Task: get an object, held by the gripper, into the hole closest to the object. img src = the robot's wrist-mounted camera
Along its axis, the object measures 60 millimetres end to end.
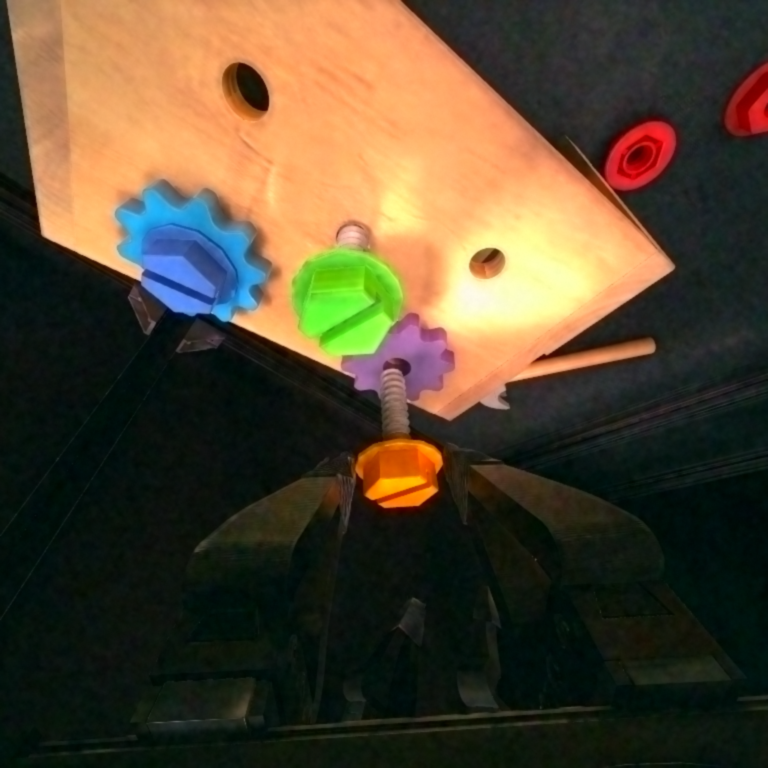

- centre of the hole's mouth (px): (396, 368)
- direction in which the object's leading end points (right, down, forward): [-0.04, -0.73, 0.68]
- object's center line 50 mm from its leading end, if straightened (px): (383, 472)

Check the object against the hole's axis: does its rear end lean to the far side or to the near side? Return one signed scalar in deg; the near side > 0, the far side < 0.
3

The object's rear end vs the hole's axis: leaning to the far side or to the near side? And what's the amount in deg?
near side, 3°

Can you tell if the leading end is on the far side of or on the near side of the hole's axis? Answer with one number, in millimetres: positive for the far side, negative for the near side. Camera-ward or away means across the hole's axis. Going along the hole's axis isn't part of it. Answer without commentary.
3.4

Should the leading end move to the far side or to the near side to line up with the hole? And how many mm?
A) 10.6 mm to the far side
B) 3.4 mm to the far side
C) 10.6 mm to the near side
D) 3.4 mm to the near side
D
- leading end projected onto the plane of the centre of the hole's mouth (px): (391, 372)
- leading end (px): (391, 375)

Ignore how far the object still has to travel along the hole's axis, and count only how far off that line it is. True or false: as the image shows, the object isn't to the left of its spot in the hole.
False

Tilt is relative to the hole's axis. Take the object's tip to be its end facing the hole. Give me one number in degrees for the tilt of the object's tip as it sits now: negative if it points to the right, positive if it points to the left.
+6°
